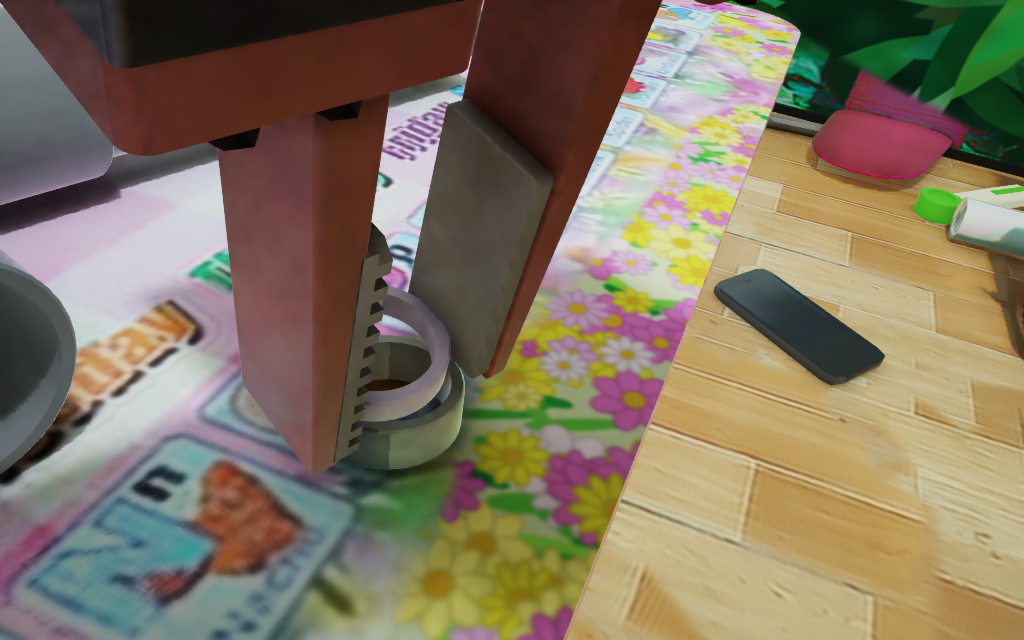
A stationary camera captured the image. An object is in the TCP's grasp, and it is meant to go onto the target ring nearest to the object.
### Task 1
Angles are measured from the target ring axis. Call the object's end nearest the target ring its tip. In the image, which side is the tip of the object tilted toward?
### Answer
Left

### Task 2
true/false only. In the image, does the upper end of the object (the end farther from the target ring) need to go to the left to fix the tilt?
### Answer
true

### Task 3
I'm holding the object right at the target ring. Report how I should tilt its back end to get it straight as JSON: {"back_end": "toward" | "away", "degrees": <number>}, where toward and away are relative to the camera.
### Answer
{"back_end": "away", "degrees": 12}

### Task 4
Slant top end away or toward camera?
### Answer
away

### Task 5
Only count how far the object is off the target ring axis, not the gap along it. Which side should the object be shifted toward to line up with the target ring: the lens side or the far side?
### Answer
the far side

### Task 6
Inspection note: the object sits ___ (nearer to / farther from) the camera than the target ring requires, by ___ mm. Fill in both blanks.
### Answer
Nearer to, 2.2 mm

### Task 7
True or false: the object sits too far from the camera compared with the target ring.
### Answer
False

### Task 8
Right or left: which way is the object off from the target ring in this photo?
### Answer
It's off to the left.

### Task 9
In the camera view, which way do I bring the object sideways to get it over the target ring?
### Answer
To the right
